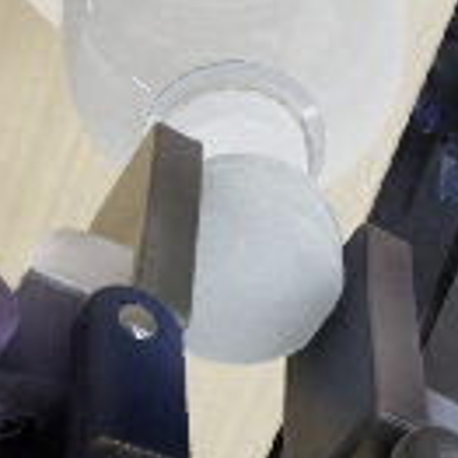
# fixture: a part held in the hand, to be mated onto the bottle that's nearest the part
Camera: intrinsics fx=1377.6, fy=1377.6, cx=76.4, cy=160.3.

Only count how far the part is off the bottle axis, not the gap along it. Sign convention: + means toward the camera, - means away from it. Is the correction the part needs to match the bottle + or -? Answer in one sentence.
The correction is -.

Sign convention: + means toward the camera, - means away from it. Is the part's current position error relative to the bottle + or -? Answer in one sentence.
The error is +.

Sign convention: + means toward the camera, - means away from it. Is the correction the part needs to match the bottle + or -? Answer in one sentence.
The correction is -.
